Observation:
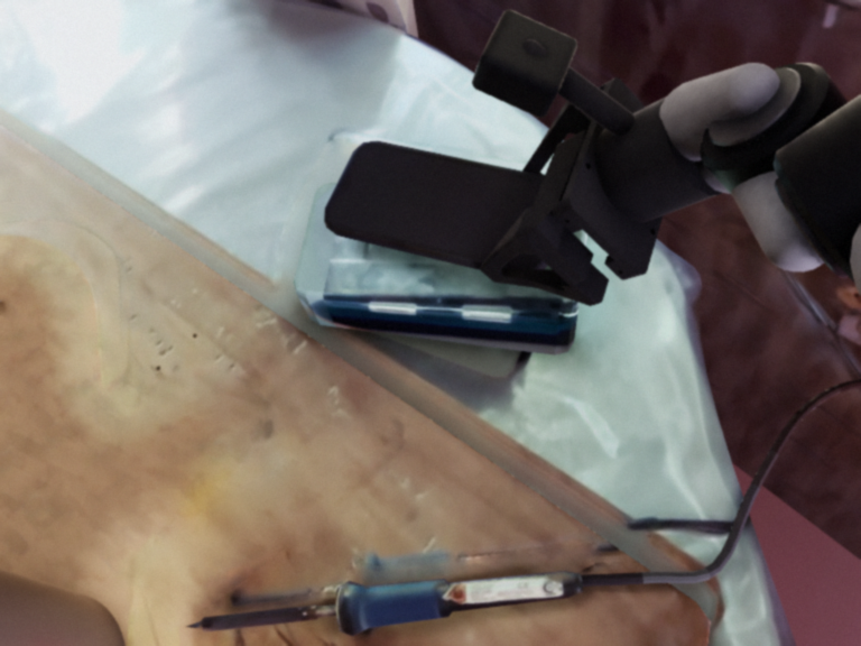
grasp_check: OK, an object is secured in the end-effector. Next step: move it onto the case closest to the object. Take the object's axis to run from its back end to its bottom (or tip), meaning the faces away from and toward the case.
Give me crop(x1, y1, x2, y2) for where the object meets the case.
crop(190, 0, 690, 500)
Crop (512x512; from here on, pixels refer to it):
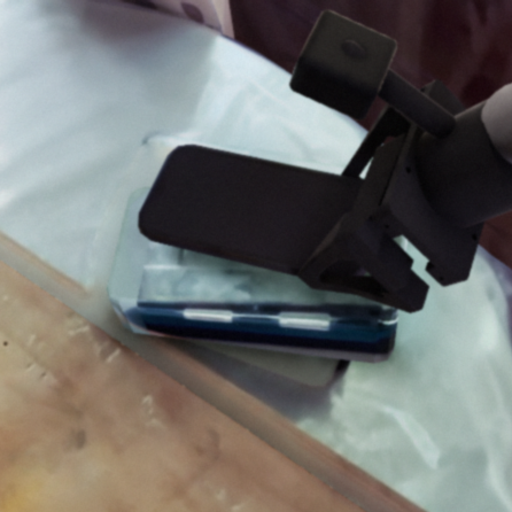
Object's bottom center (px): (264, 215)
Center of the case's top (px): (256, 252)
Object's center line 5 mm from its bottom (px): (263, 211)
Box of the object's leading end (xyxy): [143, 152, 394, 284]
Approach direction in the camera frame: [0.11, 0.46, 0.88]
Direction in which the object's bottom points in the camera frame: [0.13, 0.46, 0.88]
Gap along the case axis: 29 mm
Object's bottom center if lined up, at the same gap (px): (252, 228)
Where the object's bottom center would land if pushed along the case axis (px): (268, 240)
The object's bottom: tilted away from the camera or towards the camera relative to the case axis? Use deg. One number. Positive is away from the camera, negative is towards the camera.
0
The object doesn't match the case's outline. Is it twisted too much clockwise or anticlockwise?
clockwise
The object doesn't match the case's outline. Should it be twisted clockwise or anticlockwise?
anticlockwise
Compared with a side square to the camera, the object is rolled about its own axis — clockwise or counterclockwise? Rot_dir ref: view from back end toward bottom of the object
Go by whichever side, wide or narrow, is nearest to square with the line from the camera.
Clockwise
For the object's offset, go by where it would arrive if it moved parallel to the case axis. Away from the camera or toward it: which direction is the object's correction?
Toward the camera.
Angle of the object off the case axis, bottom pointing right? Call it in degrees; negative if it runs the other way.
2
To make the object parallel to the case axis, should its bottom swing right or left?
Left
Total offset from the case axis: 12 mm
